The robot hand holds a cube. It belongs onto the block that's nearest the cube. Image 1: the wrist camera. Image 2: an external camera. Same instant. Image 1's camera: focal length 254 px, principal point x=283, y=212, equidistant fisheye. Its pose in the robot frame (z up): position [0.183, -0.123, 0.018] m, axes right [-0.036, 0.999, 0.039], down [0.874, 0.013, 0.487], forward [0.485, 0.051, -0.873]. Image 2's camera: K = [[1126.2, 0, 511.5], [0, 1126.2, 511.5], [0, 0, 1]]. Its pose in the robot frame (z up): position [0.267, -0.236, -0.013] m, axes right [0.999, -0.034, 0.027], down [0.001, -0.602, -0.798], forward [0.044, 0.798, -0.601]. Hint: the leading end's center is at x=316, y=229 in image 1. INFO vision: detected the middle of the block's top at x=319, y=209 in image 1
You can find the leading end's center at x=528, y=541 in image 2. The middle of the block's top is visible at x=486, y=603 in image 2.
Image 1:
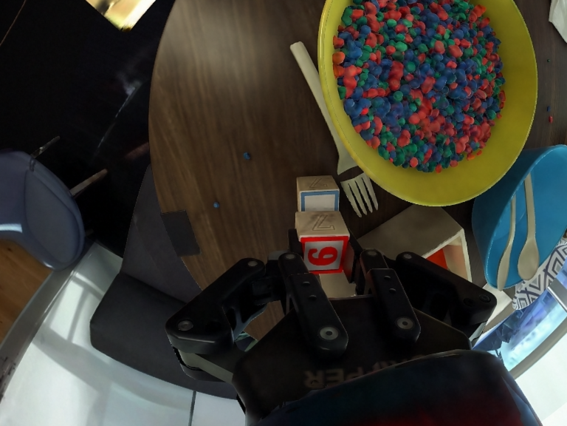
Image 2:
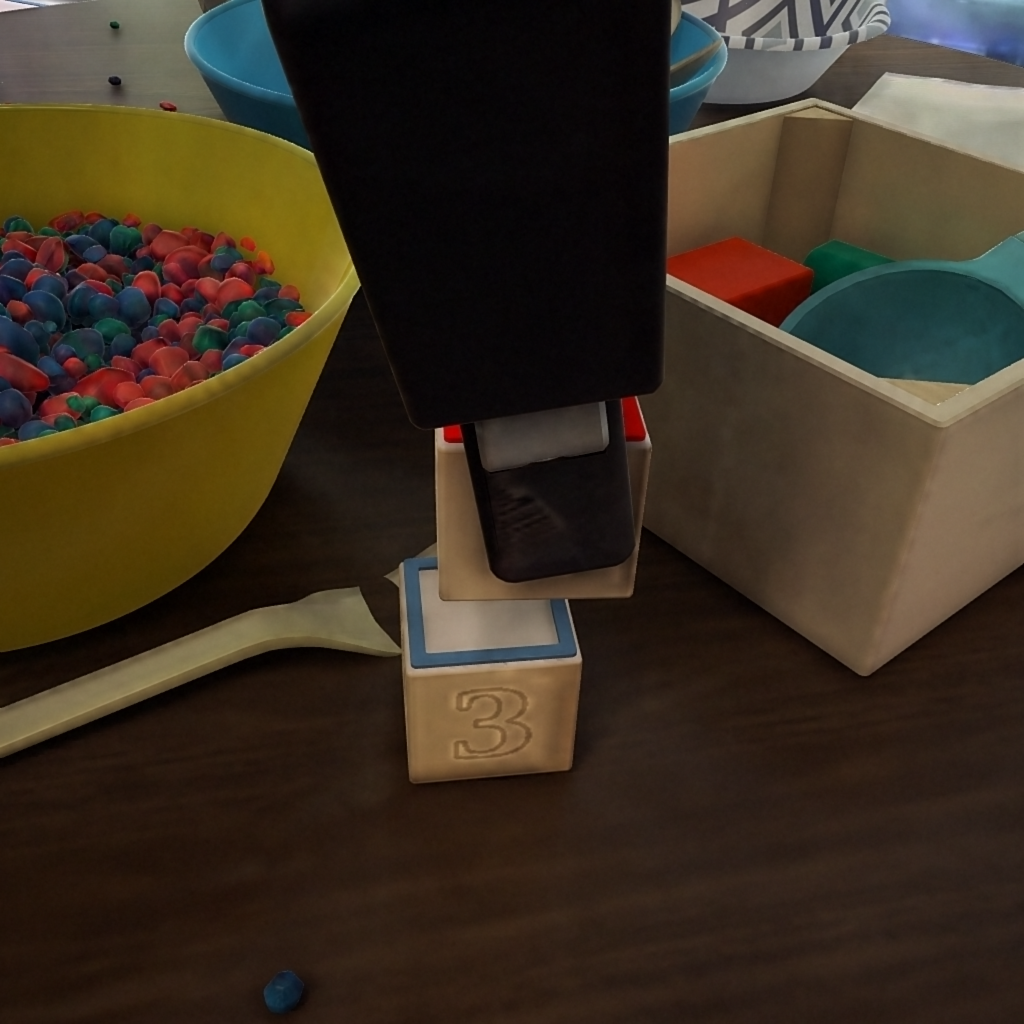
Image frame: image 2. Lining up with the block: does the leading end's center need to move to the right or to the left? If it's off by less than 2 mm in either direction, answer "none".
Left
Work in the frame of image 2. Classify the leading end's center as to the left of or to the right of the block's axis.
Right
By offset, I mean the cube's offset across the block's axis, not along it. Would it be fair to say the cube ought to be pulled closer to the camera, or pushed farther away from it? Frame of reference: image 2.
pushed
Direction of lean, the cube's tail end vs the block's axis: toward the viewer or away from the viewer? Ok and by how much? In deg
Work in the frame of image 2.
Toward, 0.2 degrees
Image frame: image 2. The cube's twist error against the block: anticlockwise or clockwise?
The twist error is clockwise.
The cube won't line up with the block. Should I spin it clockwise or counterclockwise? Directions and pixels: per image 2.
Spin it 3.3° counterclockwise.
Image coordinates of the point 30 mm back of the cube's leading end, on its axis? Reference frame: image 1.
x=323, y=256
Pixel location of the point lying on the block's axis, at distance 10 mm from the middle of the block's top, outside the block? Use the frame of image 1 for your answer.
x=322, y=215
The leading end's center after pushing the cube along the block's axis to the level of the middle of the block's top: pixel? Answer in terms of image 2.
x=524, y=622
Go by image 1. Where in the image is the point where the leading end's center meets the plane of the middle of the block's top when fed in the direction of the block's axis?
x=312, y=216
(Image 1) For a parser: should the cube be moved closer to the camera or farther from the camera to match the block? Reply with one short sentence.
It should be moved closer to the camera.
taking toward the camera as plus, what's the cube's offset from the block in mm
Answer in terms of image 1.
-4.5 mm
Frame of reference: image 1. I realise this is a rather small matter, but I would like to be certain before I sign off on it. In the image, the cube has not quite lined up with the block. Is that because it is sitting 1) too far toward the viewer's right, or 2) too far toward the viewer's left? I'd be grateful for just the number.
2
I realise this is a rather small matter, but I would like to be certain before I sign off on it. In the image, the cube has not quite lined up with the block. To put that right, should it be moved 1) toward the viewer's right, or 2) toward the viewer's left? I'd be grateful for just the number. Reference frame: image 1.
1
